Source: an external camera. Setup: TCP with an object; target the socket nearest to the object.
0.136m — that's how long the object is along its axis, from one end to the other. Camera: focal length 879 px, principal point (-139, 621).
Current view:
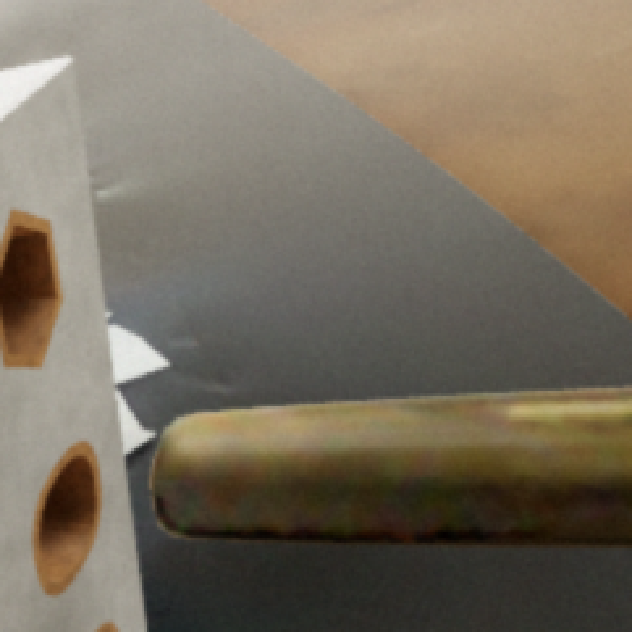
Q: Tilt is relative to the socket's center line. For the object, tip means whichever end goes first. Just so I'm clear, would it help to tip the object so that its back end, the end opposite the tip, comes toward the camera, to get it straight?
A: Yes

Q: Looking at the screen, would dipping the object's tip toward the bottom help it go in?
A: No

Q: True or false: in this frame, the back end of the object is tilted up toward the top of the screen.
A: True

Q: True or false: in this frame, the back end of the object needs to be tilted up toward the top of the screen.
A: False

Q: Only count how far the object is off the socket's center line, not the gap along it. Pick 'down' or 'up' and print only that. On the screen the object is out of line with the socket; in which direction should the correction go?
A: down
